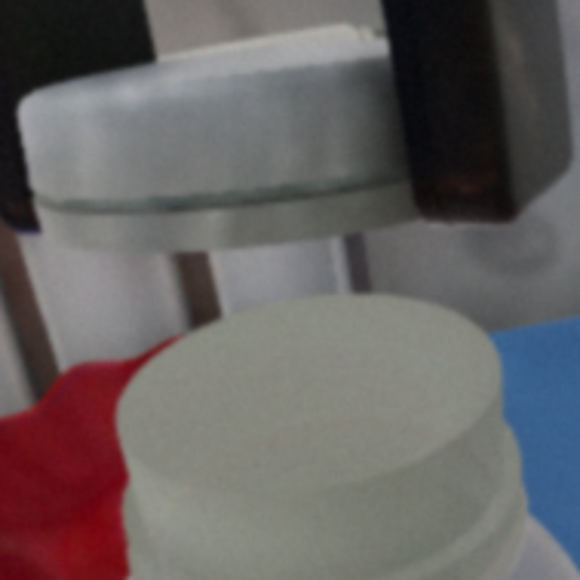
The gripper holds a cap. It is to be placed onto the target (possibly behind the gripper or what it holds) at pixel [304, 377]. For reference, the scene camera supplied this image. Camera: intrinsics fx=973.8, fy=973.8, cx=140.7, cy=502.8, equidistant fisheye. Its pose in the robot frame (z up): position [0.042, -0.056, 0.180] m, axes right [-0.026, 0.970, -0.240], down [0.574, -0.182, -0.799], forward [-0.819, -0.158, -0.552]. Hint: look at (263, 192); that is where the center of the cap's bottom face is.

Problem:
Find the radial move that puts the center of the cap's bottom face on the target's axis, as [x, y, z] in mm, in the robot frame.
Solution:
[5.9, 0.3, 0.0]

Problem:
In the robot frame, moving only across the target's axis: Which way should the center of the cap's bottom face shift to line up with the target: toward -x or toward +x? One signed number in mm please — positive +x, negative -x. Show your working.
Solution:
Move to the right ≈ 0.5 mm, along [0.03, 1.00, 0.00]
Move further from the camera ≈ -5.9 mm, along [-1.00, 0.03, 0.00]
x: 0.5 × 0.03 + -5.9 × -1.0 = 5.9 mm
=> +5.9

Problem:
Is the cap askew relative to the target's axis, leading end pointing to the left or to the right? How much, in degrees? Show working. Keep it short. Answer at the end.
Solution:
Leading end at (263, 192)
10 mm back along its center line: (247, 80)
If it were straight, that would be at (239, 83)
The difference has a component of 8.4 px to the right
At about 11.78 px/mm, that's 8.4 / 11.78 = 0.7 mm
Its top leans asin(0.7 / 10) = 4° that way, so its leading end points to the left
=> 4 deg left

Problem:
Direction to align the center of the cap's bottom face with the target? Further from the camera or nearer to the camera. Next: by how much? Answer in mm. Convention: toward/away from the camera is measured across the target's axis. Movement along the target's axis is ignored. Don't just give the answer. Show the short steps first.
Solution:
Leading end at (263, 192), target at (304, 377)
Gap along the axis ≈ 15.8 mm
Pushed straight on, it lands at (294, 348)
Its miss has a component of 29.7 px further from the camera
Scale that way ≈ 5.03 px/mm
Offset = 29.7 / 5.03 = 5.9 mm
=> 5.9 mm nearer

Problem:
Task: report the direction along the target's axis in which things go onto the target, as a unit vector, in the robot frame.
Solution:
[0.00, 0.00, -1.00]

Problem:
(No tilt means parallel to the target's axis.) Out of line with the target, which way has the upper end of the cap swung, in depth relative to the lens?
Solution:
Away from the lens

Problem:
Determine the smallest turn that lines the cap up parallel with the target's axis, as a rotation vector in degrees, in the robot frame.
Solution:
[4, 6, 0]

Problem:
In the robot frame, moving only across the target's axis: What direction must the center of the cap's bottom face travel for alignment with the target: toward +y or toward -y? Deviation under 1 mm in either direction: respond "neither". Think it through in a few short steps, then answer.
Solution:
Move to the right ≈ 0.5 mm, along [0.03, 1.00, 0.00]
Move further from the camera ≈ -5.9 mm, along [-1.00, 0.03, 0.00]
y: 0.5 × 1.0 + -5.9 × 0.03 = 0.3 mm
=> neither

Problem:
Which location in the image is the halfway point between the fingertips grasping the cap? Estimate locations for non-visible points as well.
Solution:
(277, 214)

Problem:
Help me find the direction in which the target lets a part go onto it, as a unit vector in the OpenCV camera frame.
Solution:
[0.24, 0.80, 0.55]

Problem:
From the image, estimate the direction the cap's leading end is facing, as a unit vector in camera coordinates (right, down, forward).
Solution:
[0.16, 0.87, 0.47]

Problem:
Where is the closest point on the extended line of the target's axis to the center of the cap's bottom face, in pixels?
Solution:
(273, 211)

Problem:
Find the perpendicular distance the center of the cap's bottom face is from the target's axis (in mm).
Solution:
5.9
